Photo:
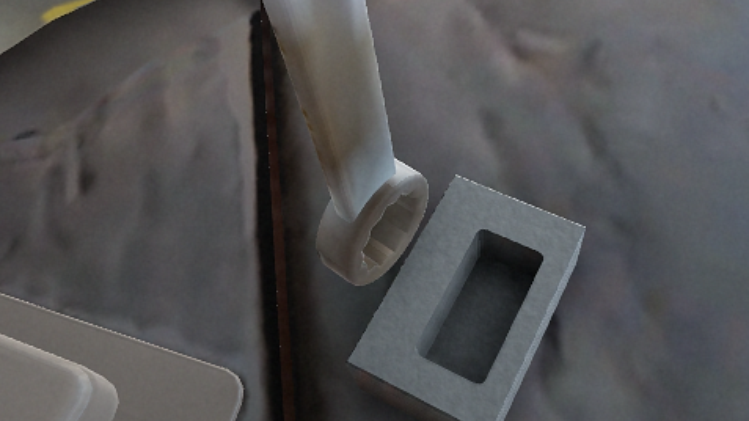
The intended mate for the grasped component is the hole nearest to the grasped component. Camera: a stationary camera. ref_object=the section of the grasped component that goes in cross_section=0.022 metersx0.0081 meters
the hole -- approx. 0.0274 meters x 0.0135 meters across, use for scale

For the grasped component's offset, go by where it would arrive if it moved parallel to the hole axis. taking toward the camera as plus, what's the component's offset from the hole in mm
-12 mm
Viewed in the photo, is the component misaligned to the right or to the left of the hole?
Left
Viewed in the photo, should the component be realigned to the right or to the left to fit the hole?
Right
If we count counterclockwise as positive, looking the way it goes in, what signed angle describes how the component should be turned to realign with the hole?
9°
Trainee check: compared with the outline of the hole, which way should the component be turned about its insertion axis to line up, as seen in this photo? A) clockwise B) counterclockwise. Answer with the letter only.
B
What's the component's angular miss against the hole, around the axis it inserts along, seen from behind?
9 degrees clockwise
